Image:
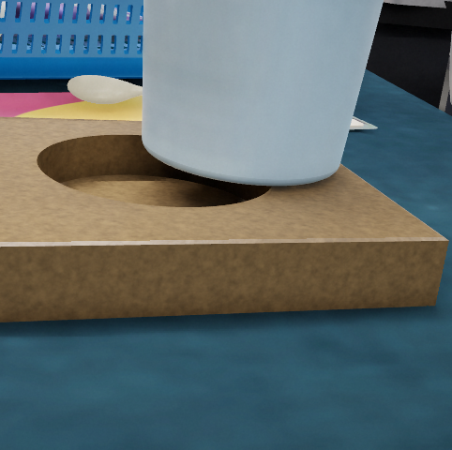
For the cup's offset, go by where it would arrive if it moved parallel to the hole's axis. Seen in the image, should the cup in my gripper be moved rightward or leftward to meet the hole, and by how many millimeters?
Leftward, 25.4 mm
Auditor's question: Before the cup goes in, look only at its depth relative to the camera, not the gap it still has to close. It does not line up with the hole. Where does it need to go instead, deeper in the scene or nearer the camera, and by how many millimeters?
Nearer the camera, 18.5 mm
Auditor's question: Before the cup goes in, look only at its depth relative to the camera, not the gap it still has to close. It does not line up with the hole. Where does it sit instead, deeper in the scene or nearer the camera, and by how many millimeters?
Deeper in the scene, 18.5 mm
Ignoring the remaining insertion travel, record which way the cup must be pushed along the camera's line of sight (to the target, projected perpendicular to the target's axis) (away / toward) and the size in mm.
Toward, 18.5 mm
